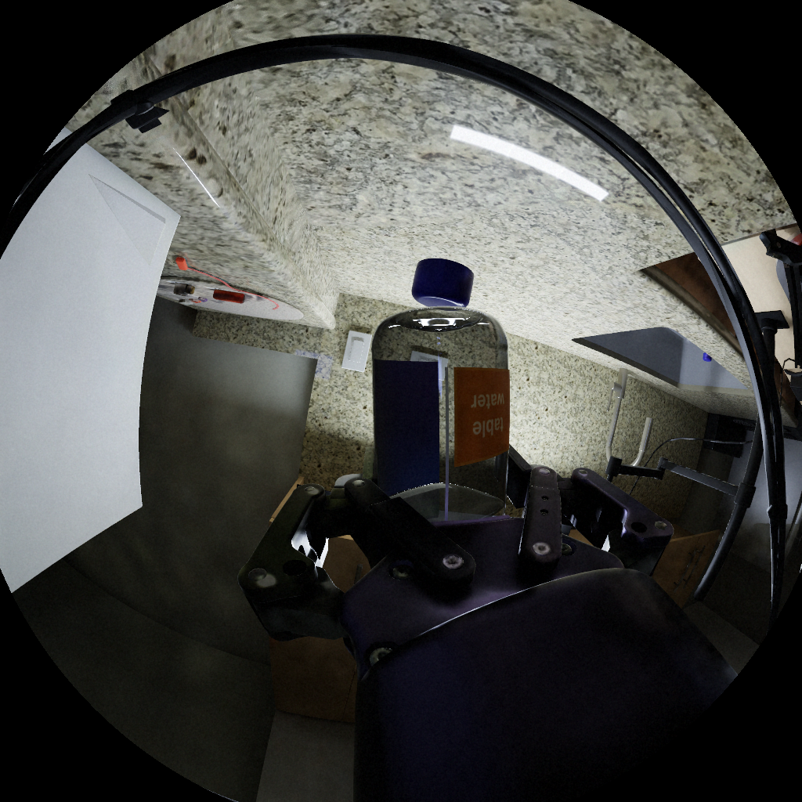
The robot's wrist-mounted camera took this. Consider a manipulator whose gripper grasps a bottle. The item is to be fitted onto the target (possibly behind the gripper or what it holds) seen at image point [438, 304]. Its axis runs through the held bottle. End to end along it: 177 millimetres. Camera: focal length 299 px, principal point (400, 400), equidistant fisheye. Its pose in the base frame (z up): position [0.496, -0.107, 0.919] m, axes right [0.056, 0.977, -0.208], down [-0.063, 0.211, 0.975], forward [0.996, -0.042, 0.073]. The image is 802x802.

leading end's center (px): (439, 318)
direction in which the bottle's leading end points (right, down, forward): [-0.02, -1.00, -0.06]
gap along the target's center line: 7.1 mm
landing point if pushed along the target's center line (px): (441, 305)
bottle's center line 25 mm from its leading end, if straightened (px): (429, 365)
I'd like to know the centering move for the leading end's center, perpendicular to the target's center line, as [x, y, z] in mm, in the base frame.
[0.2, -1.7, 0.0]
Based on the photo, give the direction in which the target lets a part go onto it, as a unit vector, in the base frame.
[0.00, 0.00, -1.00]
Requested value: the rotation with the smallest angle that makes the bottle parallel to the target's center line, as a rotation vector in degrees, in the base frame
[13, 0, 0]
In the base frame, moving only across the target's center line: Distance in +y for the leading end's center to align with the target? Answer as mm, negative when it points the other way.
-1.7
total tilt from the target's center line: 13 deg
